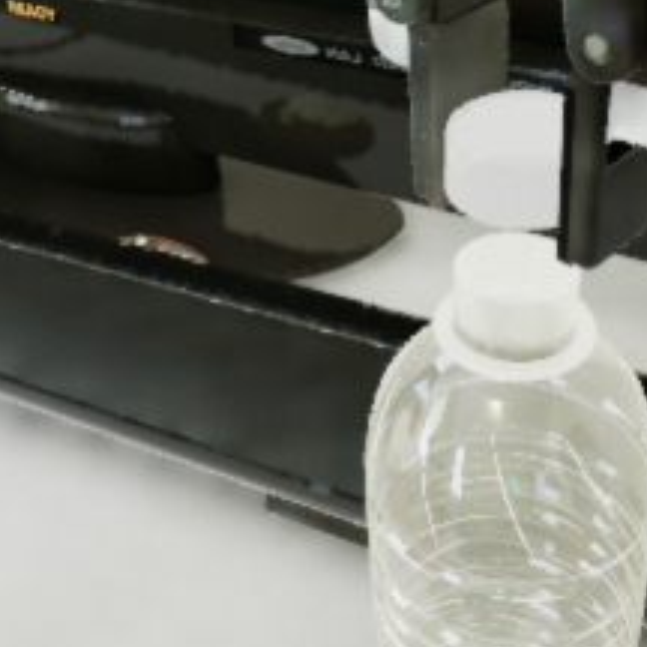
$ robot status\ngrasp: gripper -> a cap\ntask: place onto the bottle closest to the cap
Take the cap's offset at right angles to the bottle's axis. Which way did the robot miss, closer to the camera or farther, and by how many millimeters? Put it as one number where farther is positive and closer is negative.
+2.1 mm
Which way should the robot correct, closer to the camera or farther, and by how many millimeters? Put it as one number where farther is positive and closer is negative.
-2.1 mm
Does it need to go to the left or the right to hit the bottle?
left
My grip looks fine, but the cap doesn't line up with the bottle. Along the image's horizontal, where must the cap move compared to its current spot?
To the left of it.
